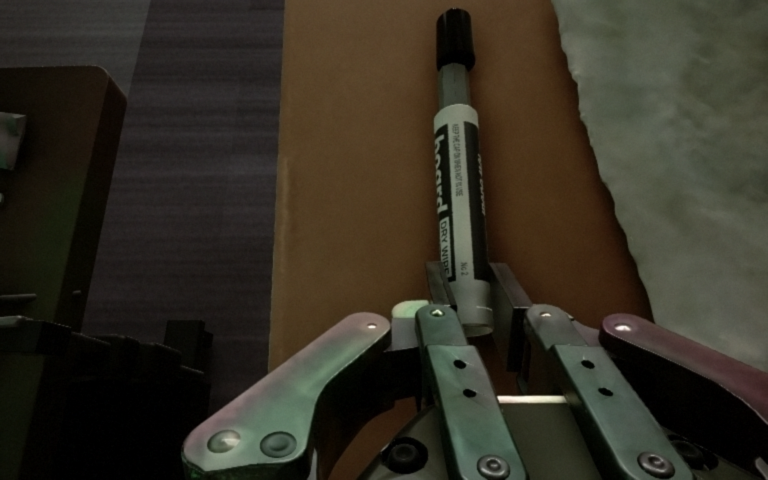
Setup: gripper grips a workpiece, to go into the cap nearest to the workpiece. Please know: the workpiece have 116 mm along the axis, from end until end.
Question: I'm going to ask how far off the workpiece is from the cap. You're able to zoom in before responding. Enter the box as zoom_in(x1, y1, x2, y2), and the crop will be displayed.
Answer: zoom_in(380, 20, 520, 160)
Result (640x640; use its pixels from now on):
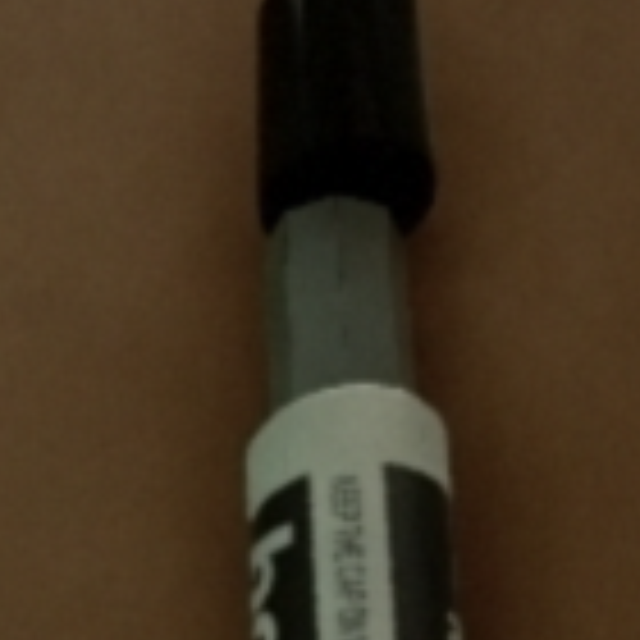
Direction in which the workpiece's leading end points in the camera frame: [0.01, -0.91, 0.40]
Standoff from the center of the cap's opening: 3.3 mm
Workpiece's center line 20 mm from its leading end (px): [343, 409]
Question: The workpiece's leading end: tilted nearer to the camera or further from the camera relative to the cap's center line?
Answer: Further
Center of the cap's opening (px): [346, 201]
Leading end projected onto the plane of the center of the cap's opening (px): [331, 219]
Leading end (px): [333, 245]
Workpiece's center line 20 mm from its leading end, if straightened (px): [342, 413]
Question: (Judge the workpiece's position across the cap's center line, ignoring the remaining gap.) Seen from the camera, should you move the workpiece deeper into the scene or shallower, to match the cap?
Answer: Shallower
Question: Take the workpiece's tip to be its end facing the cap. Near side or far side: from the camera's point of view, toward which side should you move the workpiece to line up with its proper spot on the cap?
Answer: Near side
